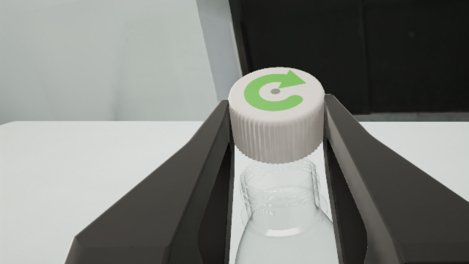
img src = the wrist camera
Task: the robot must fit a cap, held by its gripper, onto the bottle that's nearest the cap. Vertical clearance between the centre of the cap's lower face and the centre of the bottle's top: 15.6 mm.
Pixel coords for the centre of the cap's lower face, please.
(277, 131)
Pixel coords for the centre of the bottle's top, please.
(277, 171)
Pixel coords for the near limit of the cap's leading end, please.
(282, 164)
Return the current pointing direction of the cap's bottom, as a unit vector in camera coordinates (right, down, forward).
[0.11, 0.75, 0.65]
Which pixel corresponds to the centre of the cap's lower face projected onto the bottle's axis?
(270, 132)
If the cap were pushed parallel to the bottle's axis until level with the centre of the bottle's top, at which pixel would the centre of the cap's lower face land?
(283, 170)
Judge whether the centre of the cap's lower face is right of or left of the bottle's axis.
right
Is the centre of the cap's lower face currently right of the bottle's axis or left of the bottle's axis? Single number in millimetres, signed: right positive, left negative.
2.4
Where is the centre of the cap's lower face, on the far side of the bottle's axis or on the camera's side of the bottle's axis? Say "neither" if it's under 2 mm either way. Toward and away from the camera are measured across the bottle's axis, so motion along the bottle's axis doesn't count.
neither
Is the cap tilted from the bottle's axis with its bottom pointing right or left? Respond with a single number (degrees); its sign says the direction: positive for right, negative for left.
-4
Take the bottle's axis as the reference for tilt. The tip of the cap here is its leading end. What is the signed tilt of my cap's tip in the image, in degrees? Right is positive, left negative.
-4°
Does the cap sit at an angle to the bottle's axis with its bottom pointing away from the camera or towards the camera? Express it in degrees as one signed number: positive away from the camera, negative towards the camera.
17
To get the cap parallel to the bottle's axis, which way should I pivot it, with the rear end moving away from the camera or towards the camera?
away
